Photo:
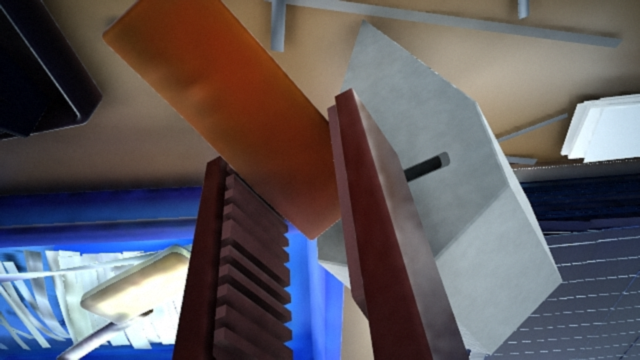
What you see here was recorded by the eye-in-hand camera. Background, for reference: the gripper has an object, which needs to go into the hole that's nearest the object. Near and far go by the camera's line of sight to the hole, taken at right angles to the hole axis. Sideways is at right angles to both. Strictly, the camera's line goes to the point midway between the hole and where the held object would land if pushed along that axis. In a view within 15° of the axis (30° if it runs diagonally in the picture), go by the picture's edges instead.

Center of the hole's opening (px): (396, 180)
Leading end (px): (347, 210)
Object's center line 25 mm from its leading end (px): (286, 147)
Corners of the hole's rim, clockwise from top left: (353, 192), (439, 155), (442, 166), (355, 204)
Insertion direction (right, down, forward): [0.53, 0.55, 0.65]
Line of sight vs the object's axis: 46°
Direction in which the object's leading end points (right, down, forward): [0.54, 0.55, 0.64]
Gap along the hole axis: 8.8 mm
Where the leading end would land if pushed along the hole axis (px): (365, 228)
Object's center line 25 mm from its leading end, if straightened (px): (287, 148)

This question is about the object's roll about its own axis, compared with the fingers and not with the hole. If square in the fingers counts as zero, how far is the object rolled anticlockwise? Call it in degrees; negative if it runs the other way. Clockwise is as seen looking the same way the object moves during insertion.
19

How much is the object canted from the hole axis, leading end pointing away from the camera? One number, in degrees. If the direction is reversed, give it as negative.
-1

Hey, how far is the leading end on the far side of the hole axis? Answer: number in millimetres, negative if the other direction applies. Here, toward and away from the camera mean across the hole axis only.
-5.4

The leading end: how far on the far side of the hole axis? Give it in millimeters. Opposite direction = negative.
-5.4

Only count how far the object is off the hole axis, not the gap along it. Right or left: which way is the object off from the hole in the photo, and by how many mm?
Left, 13.8 mm

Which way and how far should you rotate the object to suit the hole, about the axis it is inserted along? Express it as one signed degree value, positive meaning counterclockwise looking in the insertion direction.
-21°

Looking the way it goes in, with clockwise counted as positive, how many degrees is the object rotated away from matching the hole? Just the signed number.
-21
